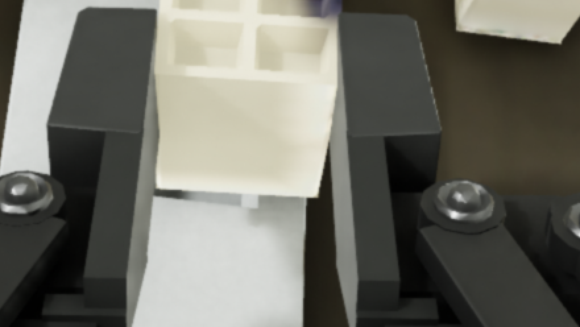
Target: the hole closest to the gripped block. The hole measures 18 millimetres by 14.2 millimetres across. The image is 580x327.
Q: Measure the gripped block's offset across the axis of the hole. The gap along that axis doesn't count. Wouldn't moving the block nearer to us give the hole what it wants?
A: No

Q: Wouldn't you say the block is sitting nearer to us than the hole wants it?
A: Yes

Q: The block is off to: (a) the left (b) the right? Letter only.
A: b

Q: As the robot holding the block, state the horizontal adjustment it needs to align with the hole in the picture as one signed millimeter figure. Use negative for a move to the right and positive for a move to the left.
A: +5.4 mm

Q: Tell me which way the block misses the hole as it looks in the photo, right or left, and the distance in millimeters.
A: Right, 5.4 millimeters

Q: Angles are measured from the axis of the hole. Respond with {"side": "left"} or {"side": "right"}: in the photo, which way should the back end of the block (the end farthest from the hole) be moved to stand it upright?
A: {"side": "right"}
